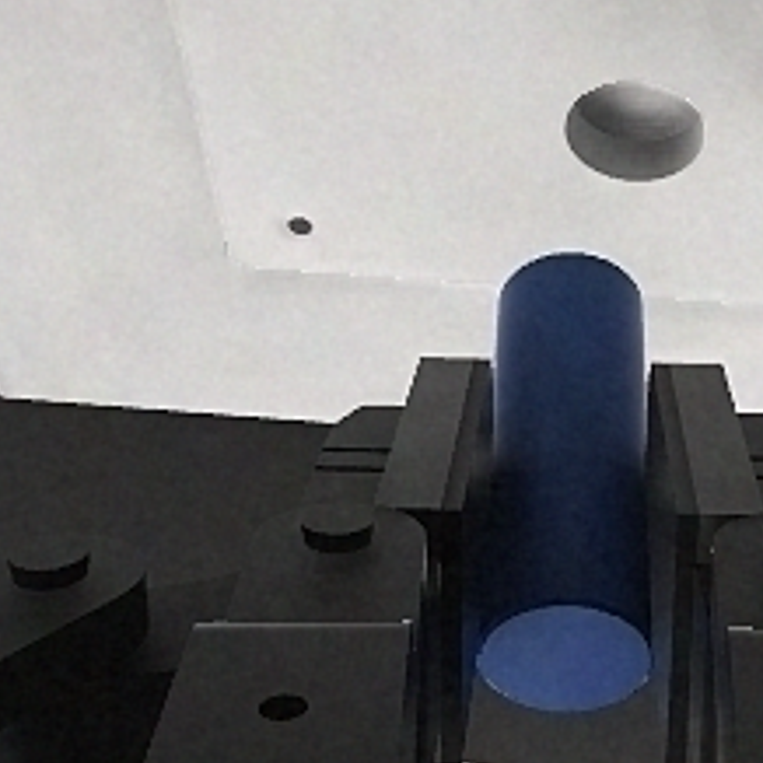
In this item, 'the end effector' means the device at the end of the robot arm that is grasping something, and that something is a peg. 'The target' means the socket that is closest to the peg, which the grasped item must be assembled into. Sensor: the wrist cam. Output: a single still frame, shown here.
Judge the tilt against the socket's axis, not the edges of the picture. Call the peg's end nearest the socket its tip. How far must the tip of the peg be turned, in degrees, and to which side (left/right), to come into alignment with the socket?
4 degrees, right

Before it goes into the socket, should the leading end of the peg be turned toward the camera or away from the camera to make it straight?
toward

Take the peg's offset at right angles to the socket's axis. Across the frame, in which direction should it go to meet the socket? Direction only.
right

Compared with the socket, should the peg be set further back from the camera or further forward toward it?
Further back

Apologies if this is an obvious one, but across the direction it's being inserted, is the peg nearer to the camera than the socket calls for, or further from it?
nearer

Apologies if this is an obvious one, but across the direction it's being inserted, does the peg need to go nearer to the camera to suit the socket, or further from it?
further
